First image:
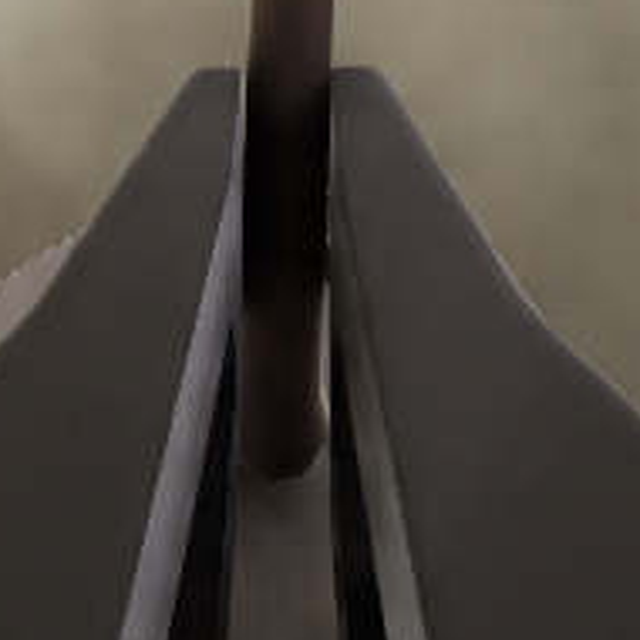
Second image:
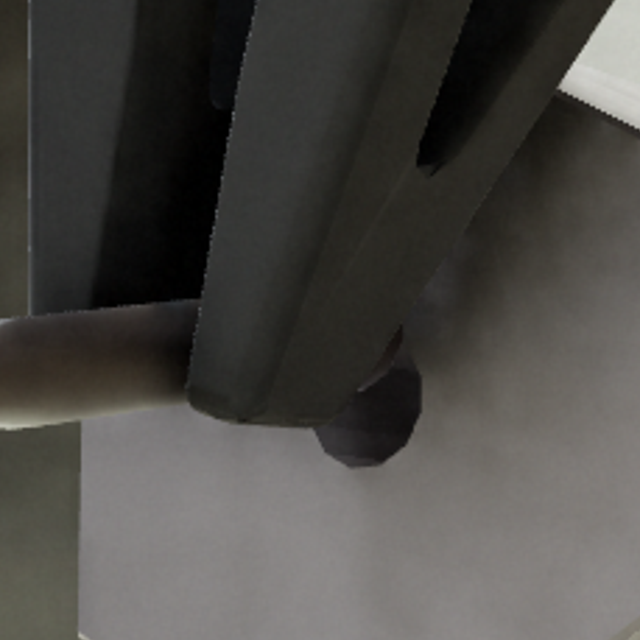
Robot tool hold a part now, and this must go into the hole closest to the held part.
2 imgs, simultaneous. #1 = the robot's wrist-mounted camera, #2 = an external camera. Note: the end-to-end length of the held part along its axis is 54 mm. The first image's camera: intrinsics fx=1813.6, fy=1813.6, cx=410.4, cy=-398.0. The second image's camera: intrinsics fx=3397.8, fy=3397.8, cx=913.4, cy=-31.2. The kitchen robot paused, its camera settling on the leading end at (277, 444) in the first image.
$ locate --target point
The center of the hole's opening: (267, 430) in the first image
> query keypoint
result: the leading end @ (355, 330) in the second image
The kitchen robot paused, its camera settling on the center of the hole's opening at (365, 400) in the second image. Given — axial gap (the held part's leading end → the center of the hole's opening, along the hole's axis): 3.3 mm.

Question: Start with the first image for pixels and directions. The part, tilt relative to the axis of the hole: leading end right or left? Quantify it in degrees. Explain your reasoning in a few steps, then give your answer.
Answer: Leading end at (277, 444)
30 mm back along its center line: (289, 57)
If it were straight, that would be at (422, 97)
The difference has a component of 138.5 px left
At about 16.5 px/mm, that's 138.5 / 16.5 = 8.4 mm
Its rear end leans asin(8.4 / 30) = 16° that way, so its leading end points right
Final answer: 16 degrees right

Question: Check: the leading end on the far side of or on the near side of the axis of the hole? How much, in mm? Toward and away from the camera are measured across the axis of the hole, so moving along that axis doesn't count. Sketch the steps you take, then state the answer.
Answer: The first image: leading end at (277, 444), hole at (267, 430)
The second image: leading end at (355, 330), hole at (365, 400)
Let g be the gap along the axis, d the offset away from the first image's camera, and s the offset to the right in the first image
s ≈ 1.0 mm
In the first image it looks -0.5 mm out along the axis: 0.69 g + 0.72 d = -0.5
In the second image it looks -3.9 mm across the axis (down is positive): 0.9 d - 0.45 s = -3.9
Solving: g = 3.3 mm, d = -3.8 mm
Final answer: 3.8 mm to the near side
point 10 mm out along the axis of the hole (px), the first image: (310, 326)
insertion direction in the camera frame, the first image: [-0.32, 0.87, 0.37]
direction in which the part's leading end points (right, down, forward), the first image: [-0.05, 0.94, 0.33]
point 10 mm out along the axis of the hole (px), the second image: (261, 383)
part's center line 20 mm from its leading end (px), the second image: (209, 347)
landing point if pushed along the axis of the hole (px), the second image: (388, 336)
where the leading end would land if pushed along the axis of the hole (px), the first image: (263, 478)

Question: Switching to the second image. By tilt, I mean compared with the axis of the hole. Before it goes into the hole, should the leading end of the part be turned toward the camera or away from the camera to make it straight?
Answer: toward

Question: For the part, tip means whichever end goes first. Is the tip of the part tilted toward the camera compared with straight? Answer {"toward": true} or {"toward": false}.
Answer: {"toward": false}
